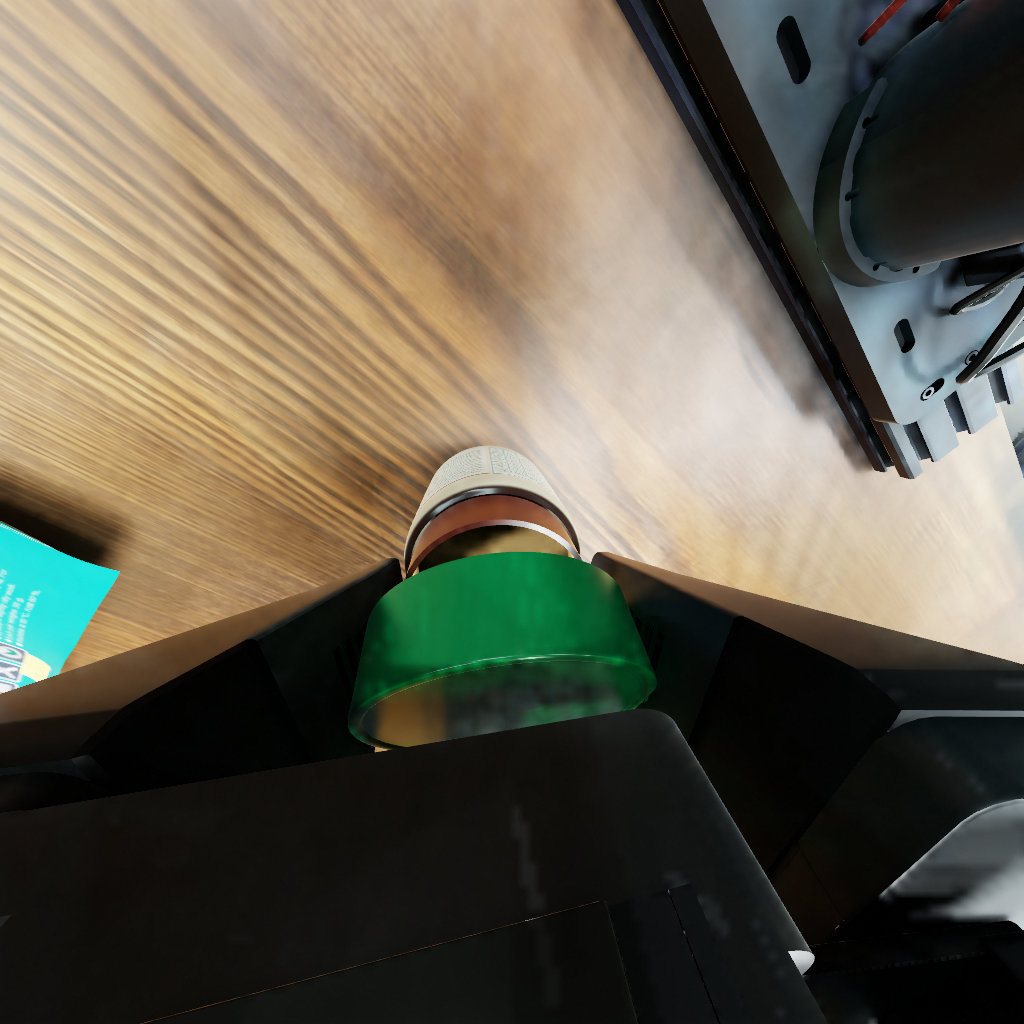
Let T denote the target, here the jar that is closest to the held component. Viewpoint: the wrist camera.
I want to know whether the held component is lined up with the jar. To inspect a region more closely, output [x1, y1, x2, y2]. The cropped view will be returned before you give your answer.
[300, 450, 710, 860]
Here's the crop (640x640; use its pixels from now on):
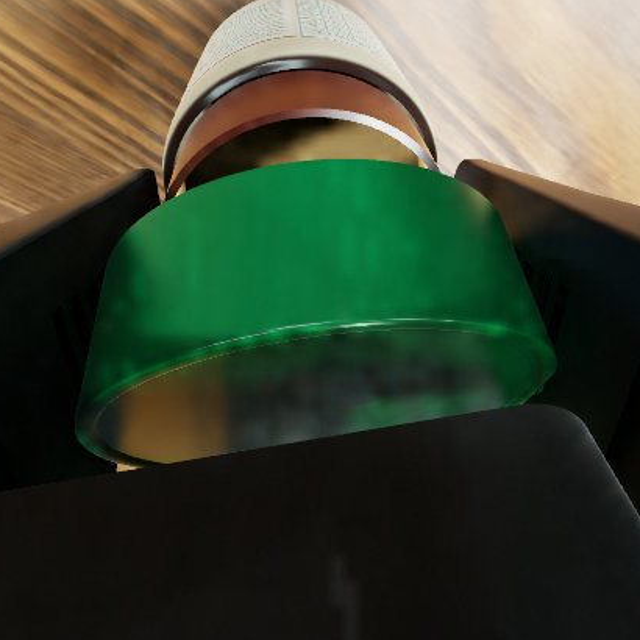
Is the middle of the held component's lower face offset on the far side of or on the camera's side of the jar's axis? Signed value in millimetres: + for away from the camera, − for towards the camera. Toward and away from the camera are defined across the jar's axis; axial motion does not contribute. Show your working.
Leading end at (313, 282), jar at (310, 240)
Gap along the axis ≈ 13.4 mm
Pushed straight on, it lands at (308, 230)
Its miss has a component of 9.6 px towards the camera
Scale that way ≈ 3.91 px/mm
Offset = 9.6 / 3.91 = 2.5 mm
So: -2.5
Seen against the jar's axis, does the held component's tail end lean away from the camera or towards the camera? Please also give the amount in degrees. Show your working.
If it were straight, the held component would be seen about 46° from end-on
It's seen about 64° from end-on
Its tail end leans 64 - 46 = 18° away from the camera, so its leading end points towards the camera
So: 18 degrees away
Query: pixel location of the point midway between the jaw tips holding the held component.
(309, 195)
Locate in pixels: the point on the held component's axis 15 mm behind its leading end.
(323, 377)
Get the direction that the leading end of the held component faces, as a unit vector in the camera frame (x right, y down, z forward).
[-0.12, -0.68, 0.72]
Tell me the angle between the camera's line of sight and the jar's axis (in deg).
42
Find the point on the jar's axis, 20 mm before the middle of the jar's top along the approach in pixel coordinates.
(318, 324)
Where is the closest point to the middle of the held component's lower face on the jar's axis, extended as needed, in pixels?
(315, 292)
